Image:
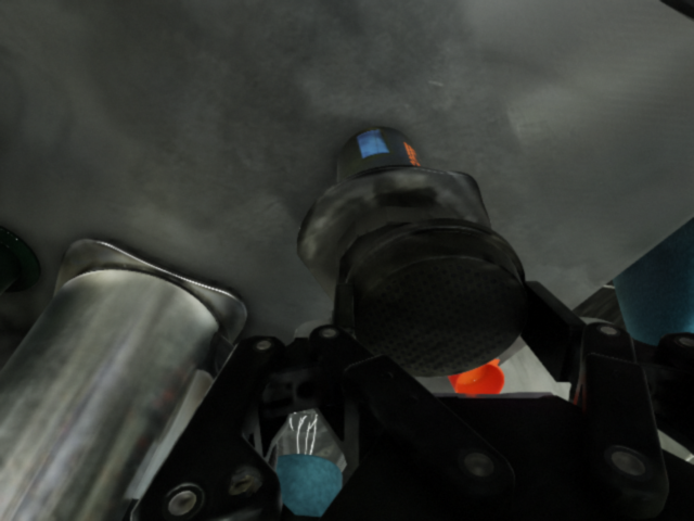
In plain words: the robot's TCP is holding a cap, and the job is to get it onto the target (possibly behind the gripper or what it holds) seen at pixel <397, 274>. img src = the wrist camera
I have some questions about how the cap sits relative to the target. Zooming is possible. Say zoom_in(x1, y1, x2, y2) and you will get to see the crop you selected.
zoom_in(230, 80, 560, 410)
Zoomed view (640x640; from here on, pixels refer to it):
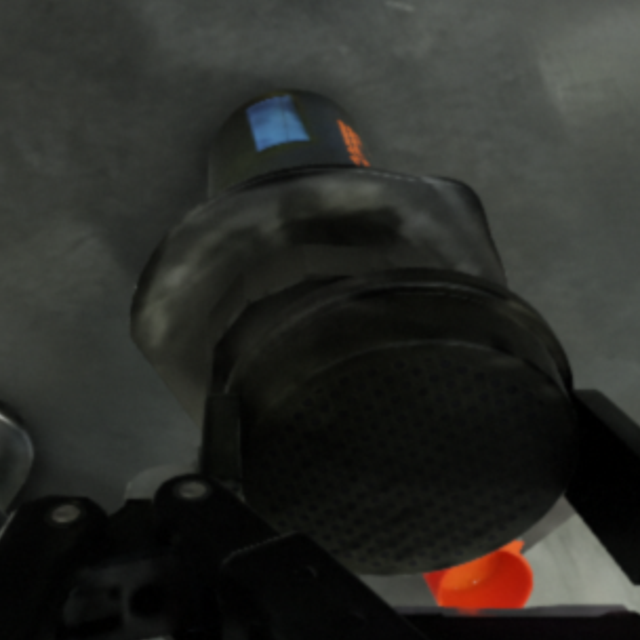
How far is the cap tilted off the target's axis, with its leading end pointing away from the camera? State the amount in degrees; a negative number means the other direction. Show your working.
Leading end at [392, 412]
10 mm back along its center line: [400, 445]
If it were straight, that would be at [400, 444]
The difference has a component of 0.8 px further from the camera
At about 3.43 px/mm, that's 0.8 / 3.43 = 0.2 mm
Its tail end leans asin(0.2 / 10) = 1° that way, so its leading end points nearer to the camera
Answer: -1
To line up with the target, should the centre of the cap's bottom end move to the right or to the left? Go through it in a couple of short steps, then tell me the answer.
Leading end at [392, 412], target at [324, 376]
Gap along the axis ≈ 30.6 mm
Pushed straight on, it lands at [369, 330]
Its miss has a component of 54.0 px to the right
Scale that way ≈ 3.96 px/mm
Offset = 54.0 / 3.96 = 13.6 mm
Answer: left
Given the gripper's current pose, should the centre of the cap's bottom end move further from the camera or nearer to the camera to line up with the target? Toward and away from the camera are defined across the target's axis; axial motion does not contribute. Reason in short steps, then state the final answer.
Leading end at [392, 412], target at [324, 376]
Gap along the axis ≈ 30.6 mm
Pushed straight on, it lands at [369, 330]
Its miss has a component of 34.8 px nearer to the camera
Scale that way ≈ 3.08 px/mm
Offset = 34.8 / 3.08 = 11.3 mm
Answer: further
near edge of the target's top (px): [299, 275]
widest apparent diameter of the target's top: 242 px
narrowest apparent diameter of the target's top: 187 px
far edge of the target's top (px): [345, 460]
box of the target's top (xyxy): [206, 273, 446, 460]
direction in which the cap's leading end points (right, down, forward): [0.00, -0.62, 0.79]
